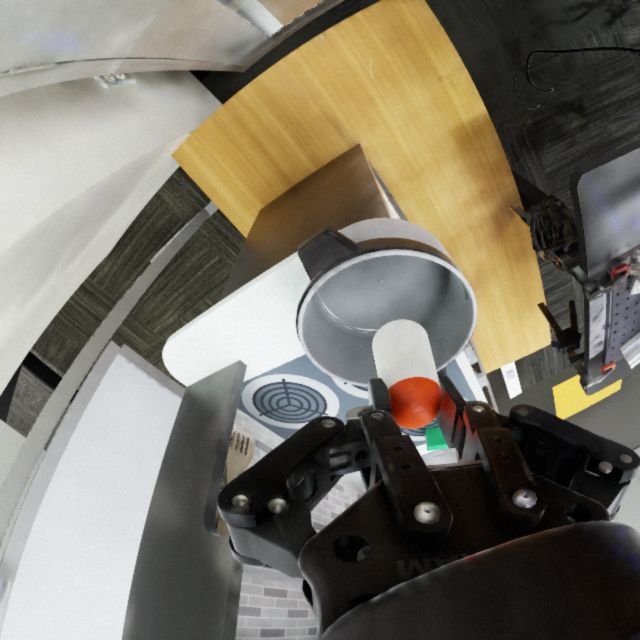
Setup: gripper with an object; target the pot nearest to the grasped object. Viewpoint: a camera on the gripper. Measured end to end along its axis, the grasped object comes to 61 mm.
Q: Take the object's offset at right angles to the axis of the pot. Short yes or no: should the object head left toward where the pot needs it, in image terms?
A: Yes
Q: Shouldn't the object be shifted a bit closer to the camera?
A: No
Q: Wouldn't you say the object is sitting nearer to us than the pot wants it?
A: Yes
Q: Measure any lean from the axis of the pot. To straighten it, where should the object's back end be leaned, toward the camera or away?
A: It should be leaned away from the camera.
